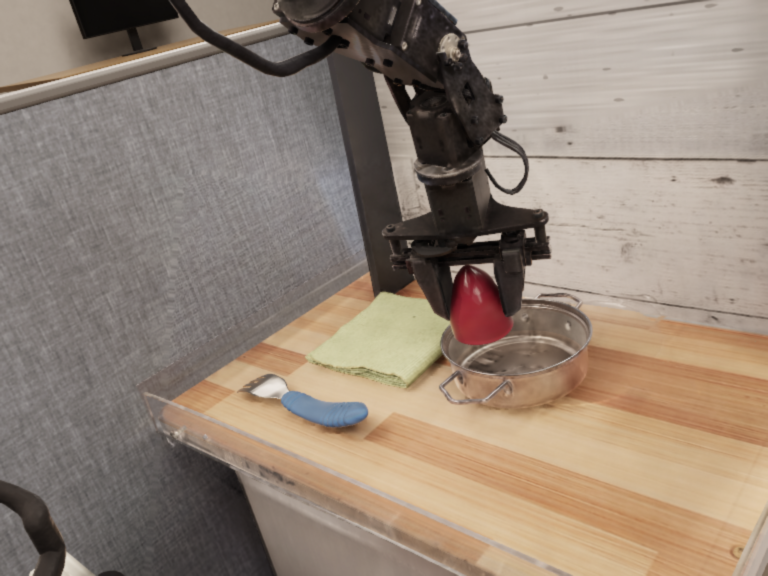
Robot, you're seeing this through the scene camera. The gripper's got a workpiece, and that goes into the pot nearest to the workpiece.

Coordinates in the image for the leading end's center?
(482, 327)
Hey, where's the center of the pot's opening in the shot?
(513, 333)
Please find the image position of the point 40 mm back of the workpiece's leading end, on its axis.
(472, 275)
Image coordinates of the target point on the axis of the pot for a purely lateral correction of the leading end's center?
(513, 330)
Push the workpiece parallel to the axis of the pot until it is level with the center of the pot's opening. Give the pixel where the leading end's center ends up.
(483, 330)
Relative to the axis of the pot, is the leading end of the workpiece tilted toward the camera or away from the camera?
away
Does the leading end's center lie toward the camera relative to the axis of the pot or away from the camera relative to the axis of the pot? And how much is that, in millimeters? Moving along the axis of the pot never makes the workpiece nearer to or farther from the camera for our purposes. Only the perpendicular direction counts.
away, 9.8 mm
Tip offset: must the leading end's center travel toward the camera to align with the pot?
yes
